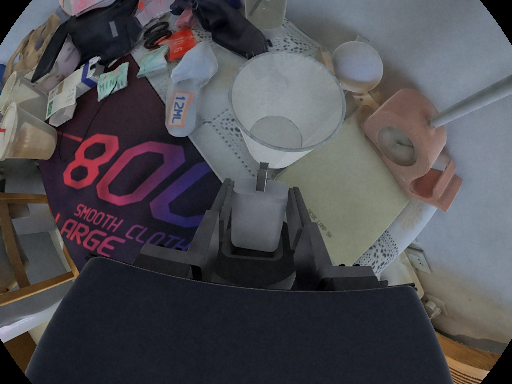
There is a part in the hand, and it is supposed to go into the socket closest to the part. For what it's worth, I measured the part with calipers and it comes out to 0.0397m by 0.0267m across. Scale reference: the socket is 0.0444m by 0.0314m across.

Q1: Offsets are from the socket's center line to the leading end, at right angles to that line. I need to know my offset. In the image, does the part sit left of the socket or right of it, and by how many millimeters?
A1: Right of it, 2 mm

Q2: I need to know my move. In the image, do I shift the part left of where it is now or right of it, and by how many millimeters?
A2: Left of it, 2 mm

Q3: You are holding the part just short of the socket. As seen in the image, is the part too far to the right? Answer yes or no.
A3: Yes

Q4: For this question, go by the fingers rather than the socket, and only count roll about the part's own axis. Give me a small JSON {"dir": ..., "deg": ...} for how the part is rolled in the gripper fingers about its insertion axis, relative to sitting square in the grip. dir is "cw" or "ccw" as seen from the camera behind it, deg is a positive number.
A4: {"dir": "cw", "deg": 6}

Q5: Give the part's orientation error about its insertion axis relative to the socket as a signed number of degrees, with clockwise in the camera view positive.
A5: 5°
